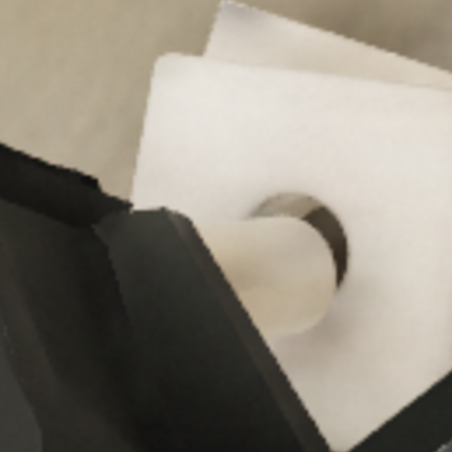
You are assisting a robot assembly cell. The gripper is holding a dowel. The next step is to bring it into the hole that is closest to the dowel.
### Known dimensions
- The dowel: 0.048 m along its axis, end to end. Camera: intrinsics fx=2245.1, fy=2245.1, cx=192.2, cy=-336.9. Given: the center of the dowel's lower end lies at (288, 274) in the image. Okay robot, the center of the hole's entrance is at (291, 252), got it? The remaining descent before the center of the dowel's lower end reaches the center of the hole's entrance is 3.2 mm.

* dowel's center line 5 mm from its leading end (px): (256, 279)
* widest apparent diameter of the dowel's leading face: 118 px
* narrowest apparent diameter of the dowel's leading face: 97 px
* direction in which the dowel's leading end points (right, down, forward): [0.55, 0.14, 0.83]
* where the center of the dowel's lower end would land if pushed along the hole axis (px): (297, 274)
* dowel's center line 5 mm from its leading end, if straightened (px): (274, 273)

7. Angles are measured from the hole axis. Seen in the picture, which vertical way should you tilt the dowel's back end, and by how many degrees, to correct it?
Up, 5°

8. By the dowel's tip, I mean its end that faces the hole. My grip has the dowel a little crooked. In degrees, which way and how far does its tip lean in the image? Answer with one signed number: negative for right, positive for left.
-17°

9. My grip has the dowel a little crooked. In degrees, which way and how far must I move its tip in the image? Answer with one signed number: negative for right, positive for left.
17°
